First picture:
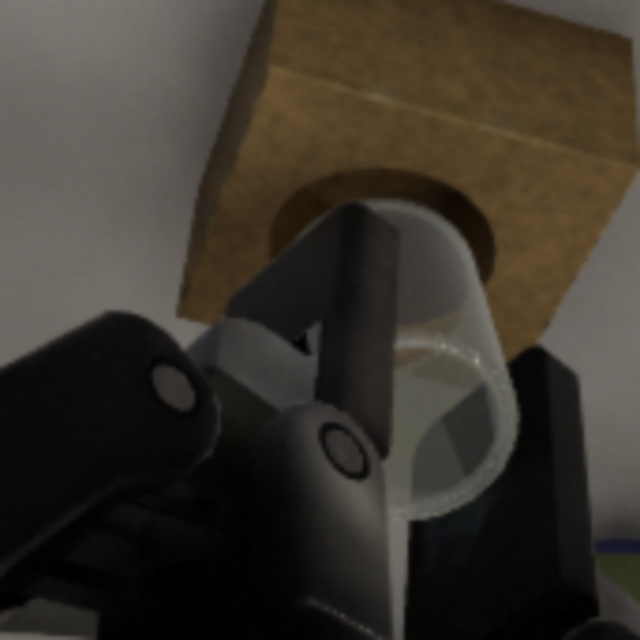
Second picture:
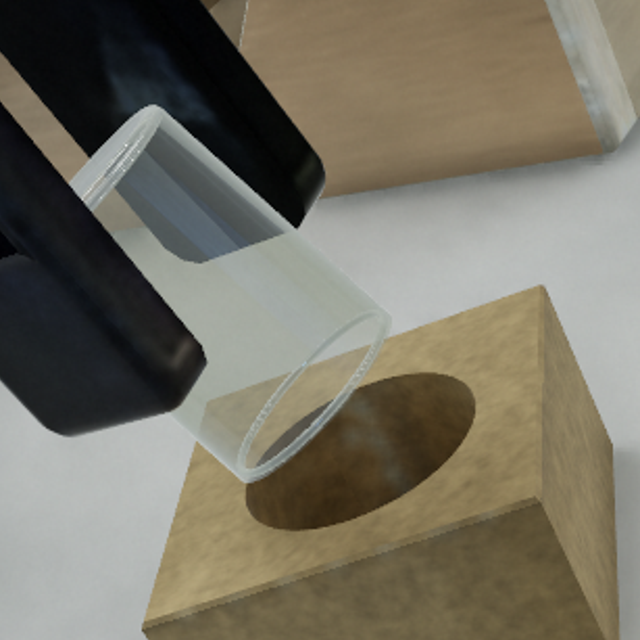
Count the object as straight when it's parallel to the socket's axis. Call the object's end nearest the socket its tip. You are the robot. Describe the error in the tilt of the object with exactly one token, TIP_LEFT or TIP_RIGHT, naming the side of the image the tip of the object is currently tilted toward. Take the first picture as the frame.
TIP_LEFT
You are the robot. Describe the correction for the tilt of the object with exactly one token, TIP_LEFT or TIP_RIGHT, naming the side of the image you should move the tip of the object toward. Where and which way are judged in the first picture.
TIP_RIGHT
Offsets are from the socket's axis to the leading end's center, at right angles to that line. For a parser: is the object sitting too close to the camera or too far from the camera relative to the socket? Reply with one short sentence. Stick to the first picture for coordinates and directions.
It is too close to the camera.
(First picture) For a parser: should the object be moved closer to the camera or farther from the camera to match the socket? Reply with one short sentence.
It should be moved farther from the camera.
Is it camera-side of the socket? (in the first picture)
Yes.
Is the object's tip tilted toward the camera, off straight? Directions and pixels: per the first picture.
No.
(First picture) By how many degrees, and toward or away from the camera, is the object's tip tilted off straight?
21 degrees, away from the camera.
